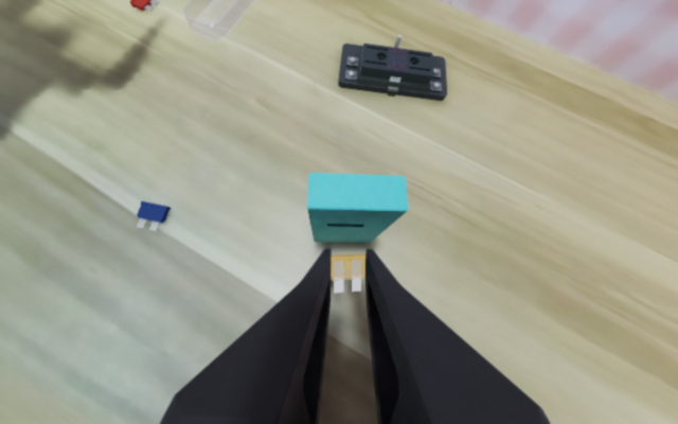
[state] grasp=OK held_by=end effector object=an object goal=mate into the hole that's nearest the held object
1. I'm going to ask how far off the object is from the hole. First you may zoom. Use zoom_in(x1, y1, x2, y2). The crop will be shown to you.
zoom_in(290, 190, 400, 300)
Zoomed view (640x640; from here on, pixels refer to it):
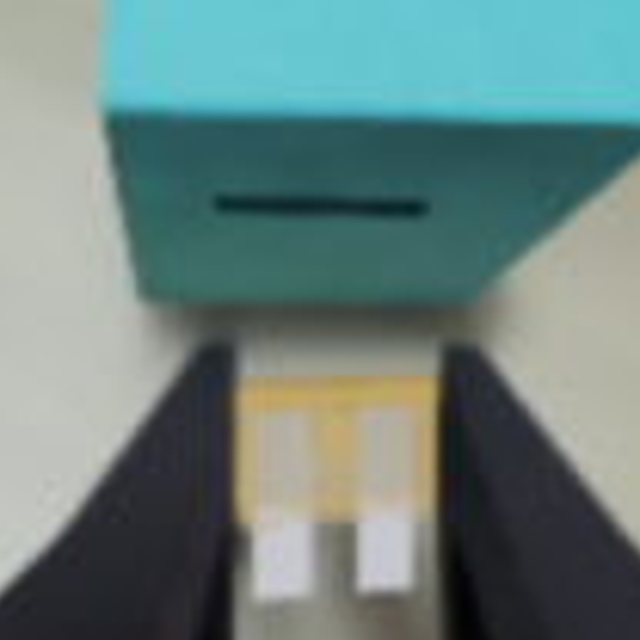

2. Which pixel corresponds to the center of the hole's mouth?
(323, 206)

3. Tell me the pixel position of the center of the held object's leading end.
(334, 380)

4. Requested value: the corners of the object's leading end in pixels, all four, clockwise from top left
(223, 380), (429, 372), (446, 381), (233, 390)

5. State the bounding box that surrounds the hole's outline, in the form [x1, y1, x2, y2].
[214, 197, 435, 215]

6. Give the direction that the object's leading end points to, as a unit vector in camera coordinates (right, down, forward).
[0.01, -1.00, 0.00]

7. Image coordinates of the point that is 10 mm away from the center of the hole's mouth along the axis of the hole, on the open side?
(323, 319)

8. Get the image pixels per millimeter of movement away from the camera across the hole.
2.8

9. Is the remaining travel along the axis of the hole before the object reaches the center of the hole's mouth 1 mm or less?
no

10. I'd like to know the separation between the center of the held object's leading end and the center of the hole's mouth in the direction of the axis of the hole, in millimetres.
15.3

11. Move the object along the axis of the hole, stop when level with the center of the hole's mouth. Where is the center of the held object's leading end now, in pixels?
(333, 205)

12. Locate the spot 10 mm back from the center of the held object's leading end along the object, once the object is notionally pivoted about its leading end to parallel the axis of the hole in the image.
(336, 503)

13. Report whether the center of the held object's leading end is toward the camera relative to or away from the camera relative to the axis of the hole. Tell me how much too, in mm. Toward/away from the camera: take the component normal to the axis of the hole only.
Can't tell exactly from this view: probably between 7.0 mm toward and 2.0 mm away. I'd look again from closer, or from another side.

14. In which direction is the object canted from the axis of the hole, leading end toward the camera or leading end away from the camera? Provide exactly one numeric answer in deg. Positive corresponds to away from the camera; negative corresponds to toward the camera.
-17

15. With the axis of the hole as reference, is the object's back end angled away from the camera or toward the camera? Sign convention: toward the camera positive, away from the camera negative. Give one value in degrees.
-17

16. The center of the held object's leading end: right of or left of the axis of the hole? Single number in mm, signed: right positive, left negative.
0.9
